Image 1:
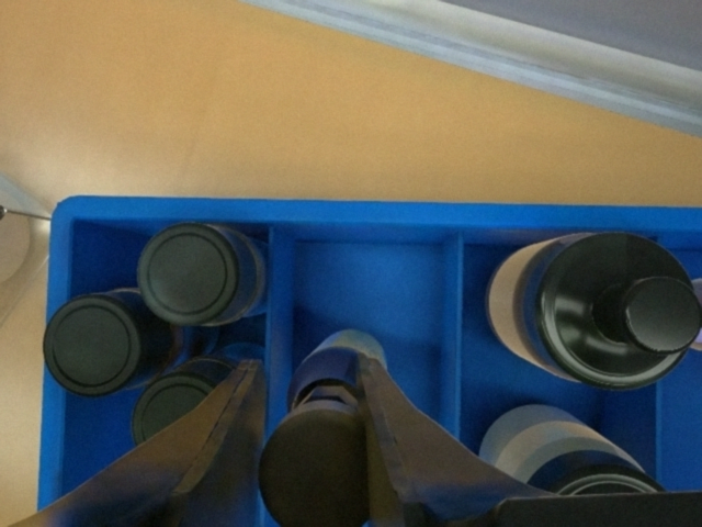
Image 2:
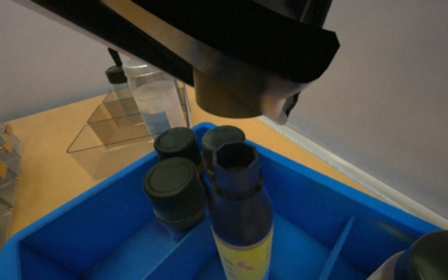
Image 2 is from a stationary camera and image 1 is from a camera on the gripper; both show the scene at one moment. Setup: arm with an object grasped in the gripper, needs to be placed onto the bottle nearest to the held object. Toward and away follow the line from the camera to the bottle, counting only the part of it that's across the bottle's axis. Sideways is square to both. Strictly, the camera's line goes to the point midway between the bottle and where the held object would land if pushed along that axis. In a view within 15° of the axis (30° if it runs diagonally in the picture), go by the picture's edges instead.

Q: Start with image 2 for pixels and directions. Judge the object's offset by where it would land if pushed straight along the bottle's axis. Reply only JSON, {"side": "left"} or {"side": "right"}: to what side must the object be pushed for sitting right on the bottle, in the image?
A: {"side": "left"}
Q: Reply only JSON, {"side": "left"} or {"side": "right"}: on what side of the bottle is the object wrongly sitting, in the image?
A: {"side": "right"}
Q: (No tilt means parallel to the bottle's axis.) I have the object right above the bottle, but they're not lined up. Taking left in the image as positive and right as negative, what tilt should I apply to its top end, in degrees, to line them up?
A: 7°
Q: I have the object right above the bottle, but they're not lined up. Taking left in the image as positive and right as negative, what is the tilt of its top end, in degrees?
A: -7°
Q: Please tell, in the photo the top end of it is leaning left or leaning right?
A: right
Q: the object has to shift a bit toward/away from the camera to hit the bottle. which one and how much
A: away, 1.4 mm
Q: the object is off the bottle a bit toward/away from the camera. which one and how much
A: toward, 1.4 mm
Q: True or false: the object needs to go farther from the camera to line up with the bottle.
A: True
